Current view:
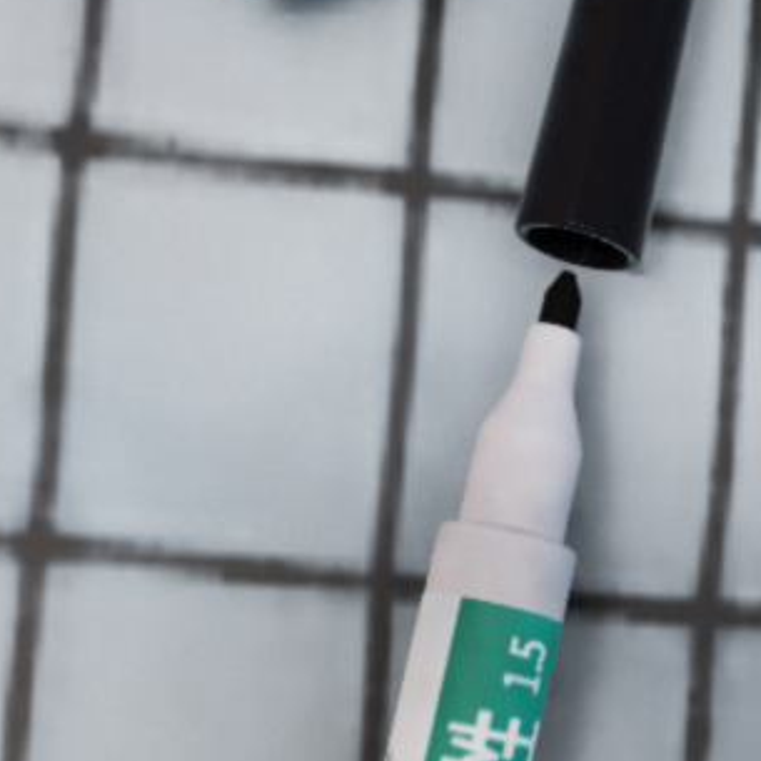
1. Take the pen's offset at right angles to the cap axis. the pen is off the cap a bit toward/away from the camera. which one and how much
toward, 3 mm
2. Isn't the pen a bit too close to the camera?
Yes
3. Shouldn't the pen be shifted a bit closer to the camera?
No
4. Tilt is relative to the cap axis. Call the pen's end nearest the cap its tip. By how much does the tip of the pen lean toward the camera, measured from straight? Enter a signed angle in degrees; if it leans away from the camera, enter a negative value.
-4°
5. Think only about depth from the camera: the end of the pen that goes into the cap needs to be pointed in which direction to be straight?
Toward the camera
